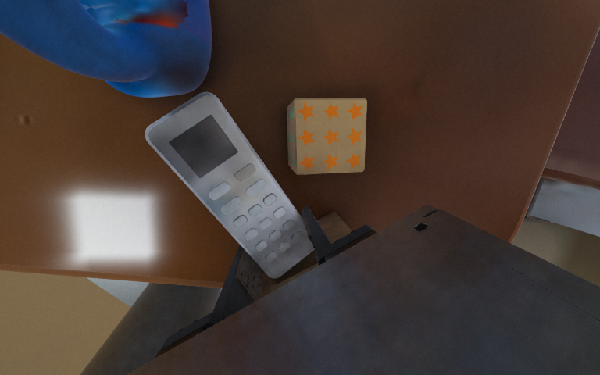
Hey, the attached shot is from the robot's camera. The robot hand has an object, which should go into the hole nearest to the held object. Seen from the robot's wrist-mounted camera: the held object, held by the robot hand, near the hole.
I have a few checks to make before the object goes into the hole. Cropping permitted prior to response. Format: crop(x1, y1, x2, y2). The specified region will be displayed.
crop(110, 10, 450, 350)
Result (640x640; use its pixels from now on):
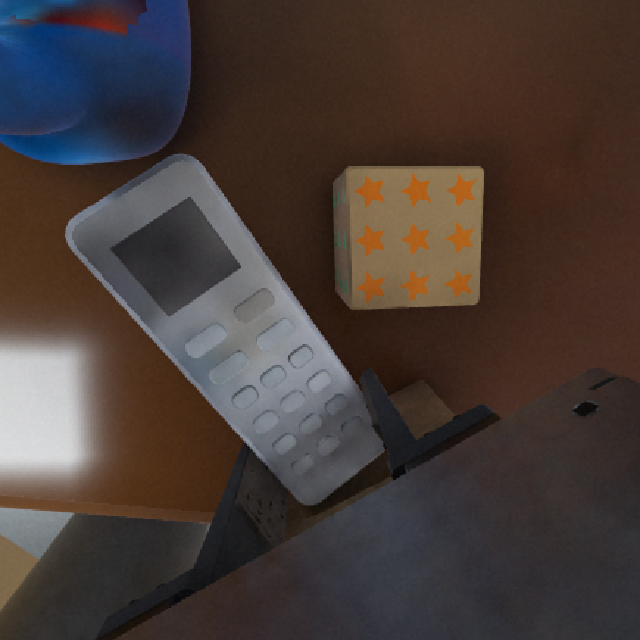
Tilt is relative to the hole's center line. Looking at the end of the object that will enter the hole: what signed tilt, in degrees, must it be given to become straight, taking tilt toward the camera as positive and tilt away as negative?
10°
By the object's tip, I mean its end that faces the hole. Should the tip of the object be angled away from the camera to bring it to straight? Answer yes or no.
no
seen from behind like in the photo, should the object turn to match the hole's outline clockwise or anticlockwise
clockwise
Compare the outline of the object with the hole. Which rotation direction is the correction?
Clockwise
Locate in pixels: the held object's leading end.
[348, 468]
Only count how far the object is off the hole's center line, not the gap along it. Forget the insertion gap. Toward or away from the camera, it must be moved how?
Toward the camera
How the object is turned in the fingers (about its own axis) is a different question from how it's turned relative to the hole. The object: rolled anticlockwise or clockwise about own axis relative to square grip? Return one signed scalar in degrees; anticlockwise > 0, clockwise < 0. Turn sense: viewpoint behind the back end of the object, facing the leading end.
+12
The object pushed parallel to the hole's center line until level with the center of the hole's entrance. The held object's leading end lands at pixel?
[351, 475]
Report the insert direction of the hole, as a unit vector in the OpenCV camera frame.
[0.43, 0.86, 0.26]
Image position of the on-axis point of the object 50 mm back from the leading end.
[283, 386]
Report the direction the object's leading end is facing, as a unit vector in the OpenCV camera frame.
[0.48, 0.75, 0.45]
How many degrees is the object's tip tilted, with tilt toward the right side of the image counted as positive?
7°
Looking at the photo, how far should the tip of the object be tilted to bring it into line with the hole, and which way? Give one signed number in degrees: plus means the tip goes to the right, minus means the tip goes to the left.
-7°
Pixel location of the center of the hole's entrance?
[352, 480]
